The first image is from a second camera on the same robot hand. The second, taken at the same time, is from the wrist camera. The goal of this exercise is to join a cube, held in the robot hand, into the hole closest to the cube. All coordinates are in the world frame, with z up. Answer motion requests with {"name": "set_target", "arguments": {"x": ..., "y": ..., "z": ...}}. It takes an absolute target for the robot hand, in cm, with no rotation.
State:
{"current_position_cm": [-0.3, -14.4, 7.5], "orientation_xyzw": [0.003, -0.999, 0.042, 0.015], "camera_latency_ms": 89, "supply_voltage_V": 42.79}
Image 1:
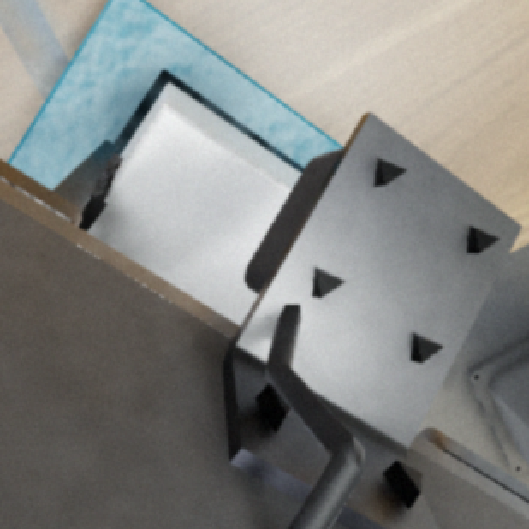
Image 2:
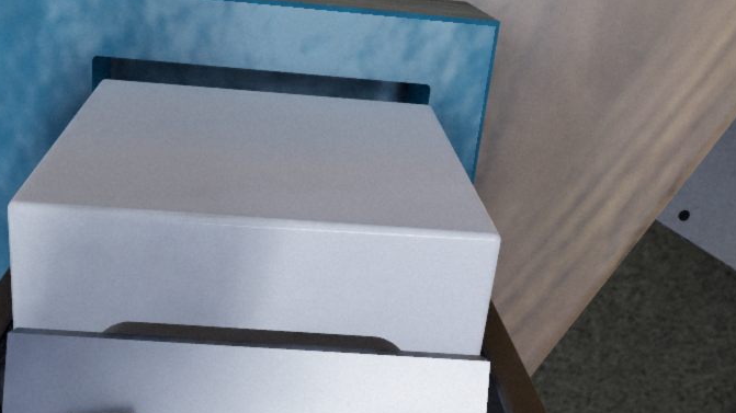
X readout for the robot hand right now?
-0.3
